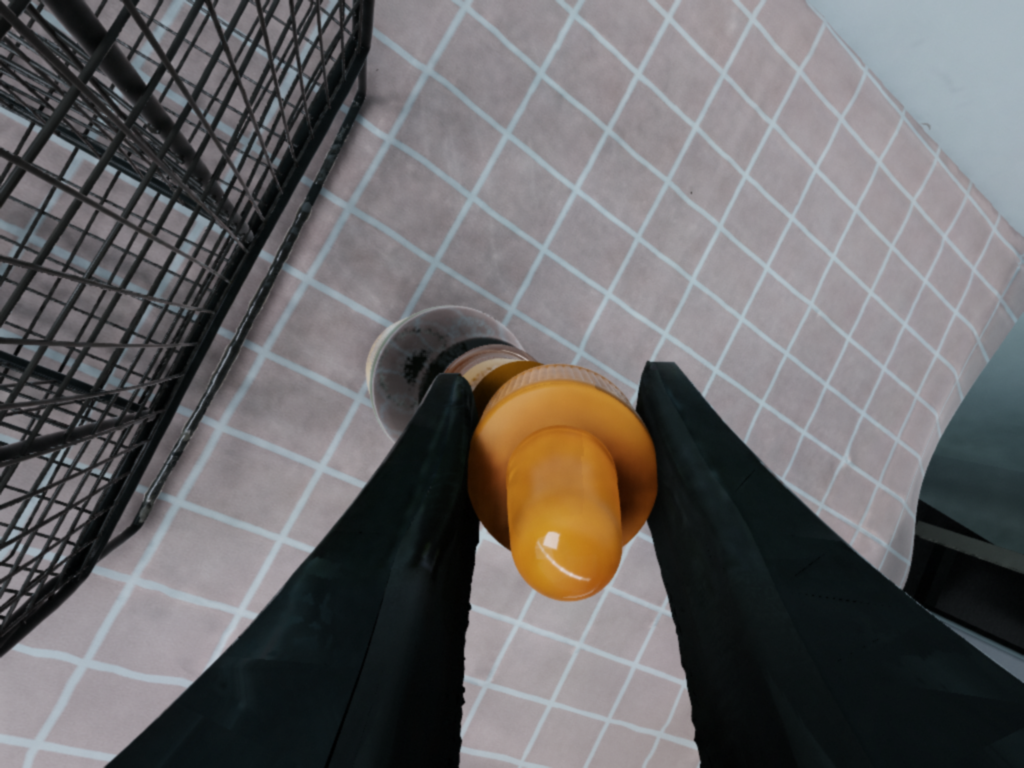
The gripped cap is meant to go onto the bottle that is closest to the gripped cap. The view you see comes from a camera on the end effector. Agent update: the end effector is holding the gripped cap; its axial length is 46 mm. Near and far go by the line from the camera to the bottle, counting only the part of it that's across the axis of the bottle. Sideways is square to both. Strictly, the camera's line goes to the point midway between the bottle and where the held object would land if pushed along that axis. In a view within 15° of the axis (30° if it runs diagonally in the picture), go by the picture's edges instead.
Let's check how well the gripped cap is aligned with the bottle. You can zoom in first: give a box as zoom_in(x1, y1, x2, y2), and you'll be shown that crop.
zoom_in(330, 200, 880, 750)
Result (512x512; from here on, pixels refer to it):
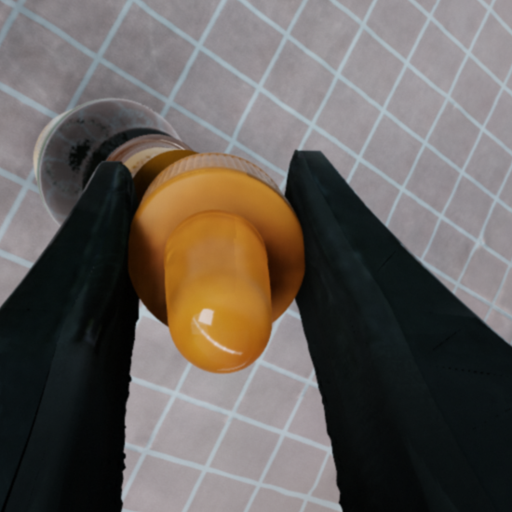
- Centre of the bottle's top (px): (179, 206)
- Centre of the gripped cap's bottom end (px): (212, 227)
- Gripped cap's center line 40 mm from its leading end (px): (217, 315)
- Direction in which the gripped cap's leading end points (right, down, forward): [0.09, -0.12, 0.99]
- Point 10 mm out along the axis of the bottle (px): (196, 214)
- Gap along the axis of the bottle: 8.6 mm
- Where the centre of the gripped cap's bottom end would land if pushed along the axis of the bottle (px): (196, 219)
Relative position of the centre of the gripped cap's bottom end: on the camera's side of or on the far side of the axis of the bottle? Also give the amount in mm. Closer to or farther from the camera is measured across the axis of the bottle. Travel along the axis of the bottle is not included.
Far side, 5.2 mm
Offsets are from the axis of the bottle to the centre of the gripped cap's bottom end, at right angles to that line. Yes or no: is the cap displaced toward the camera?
No
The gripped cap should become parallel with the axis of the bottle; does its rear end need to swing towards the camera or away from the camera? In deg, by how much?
Away, 21 deg
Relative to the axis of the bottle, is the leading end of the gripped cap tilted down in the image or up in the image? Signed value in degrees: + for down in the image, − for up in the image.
-12
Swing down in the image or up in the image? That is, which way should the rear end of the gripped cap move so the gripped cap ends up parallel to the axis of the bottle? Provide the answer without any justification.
Up
